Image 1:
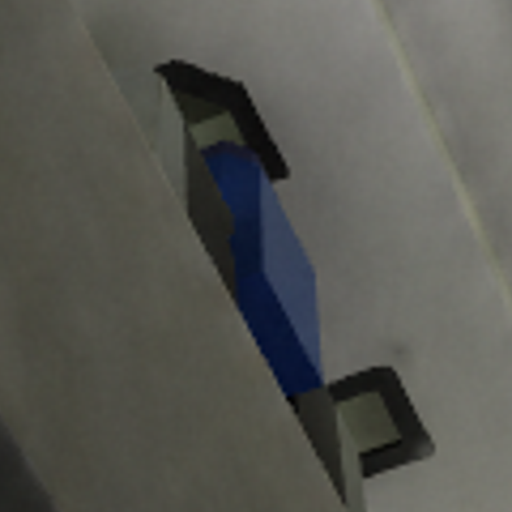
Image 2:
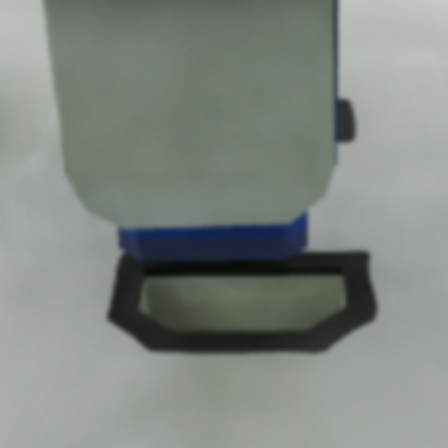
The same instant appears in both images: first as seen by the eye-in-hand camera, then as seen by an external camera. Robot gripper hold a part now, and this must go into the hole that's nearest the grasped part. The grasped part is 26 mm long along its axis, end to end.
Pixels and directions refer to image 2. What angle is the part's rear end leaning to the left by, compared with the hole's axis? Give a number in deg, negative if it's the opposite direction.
-1
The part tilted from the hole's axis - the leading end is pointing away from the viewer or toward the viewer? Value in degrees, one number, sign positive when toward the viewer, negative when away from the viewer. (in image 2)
0
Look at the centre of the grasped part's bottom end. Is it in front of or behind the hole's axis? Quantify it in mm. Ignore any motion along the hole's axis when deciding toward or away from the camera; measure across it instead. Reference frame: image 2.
behind, 3.4 mm
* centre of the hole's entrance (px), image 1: (141, 155)
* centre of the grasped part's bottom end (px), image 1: (178, 198)
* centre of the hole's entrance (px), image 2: (241, 297)
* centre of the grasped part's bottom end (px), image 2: (214, 237)
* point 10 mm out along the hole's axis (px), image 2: (237, 199)
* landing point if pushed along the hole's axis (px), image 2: (216, 278)
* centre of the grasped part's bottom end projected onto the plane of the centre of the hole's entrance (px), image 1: (179, 173)
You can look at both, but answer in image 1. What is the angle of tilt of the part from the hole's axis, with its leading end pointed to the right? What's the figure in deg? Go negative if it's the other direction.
0
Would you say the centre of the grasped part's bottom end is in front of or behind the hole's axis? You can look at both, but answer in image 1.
behind
